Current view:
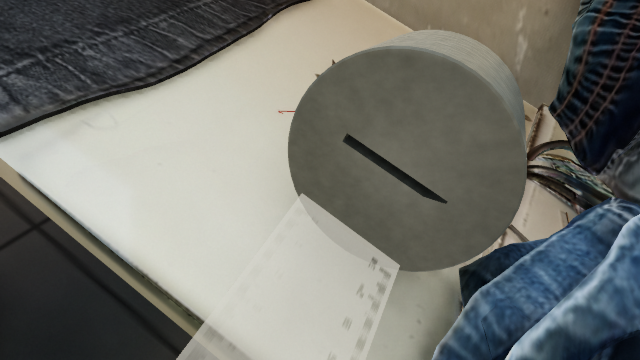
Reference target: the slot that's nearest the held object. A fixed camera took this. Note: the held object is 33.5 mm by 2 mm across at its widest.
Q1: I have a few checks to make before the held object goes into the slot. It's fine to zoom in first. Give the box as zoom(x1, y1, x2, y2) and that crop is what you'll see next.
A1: zoom(190, 0, 520, 330)
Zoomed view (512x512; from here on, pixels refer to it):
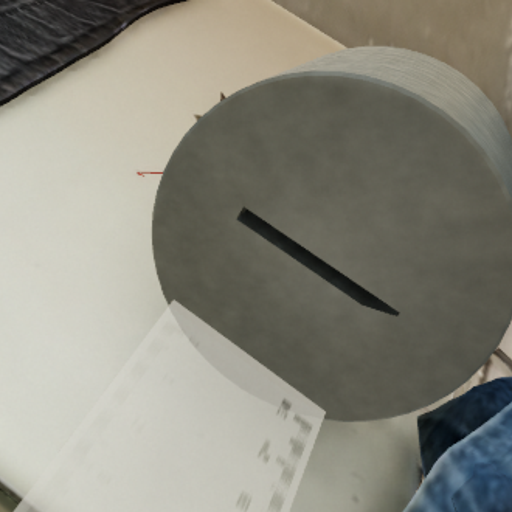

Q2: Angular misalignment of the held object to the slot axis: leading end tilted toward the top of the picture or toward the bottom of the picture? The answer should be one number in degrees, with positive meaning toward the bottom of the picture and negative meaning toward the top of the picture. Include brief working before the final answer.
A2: Leading end at (247,358)
20 mm back along its center line: (203,439)
If it were straight, that would be at (203,421)
The difference has a component of 19.3 px toward the bottom of the picture
At about 5.29 px/mm, that's 19.3 / 5.29 = 3.6 mm
Its tail end leans asin(3.6 / 20) = 10° that way, so its leading end points toward the top of the picture
Answer: -10

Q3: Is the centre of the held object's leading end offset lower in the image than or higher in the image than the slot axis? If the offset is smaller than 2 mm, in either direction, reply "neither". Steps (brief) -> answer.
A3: Leading end at (247,358), slot at (316,264)
Gap along the axis ≈ 15.5 mm
Pushed straight in, it lands at (273,320)
Its miss has a component of 62.9 px toward the bottom of the picture
Scale that way ≈ 4.71 px/mm
Offset = 62.9 / 4.71 = 13.4 mm
Answer: lower

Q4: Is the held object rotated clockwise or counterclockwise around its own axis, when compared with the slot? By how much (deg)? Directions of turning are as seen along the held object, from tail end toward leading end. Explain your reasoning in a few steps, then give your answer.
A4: Across its leading end, its midline runs from (171,302) to (322,414)
Matched to the slot, that would run from (168,308) to (327,409)
So it's rolled about 5° clockwise
Answer: 5° clockwise

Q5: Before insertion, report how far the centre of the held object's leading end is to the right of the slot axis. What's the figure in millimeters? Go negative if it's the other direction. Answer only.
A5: -7.7

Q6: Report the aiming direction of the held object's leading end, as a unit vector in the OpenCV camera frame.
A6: [0.39, -0.54, 0.74]

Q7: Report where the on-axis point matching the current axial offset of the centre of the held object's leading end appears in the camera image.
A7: (293,298)
